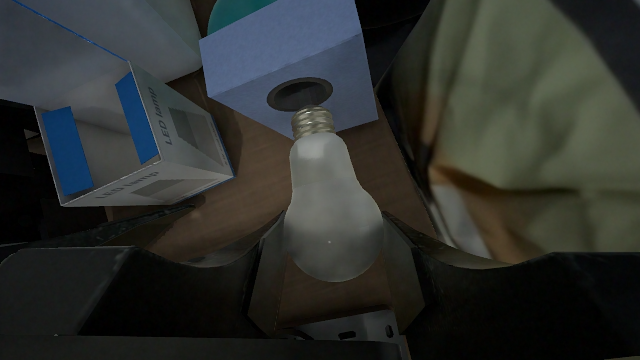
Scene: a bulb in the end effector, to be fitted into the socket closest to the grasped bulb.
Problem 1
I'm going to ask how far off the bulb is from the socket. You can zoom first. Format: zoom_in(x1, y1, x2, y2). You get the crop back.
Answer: zoom_in(180, 30, 420, 270)
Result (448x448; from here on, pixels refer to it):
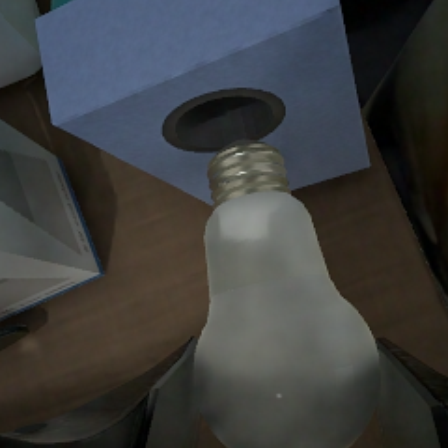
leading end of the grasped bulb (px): (240, 145)
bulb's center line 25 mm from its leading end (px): (255, 216)
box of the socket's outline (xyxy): [174, 95, 273, 147]
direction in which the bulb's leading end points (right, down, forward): [-0.19, -0.97, 0.13]
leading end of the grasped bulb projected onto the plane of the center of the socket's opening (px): (239, 139)
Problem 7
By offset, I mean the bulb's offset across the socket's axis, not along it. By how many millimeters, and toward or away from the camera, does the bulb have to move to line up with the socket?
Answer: 12.7 mm toward the camera.
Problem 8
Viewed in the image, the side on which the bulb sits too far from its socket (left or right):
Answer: Right
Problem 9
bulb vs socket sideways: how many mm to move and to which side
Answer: 3.7 mm, left
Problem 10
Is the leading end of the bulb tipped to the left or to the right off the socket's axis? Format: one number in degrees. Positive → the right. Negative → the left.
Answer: 0.7
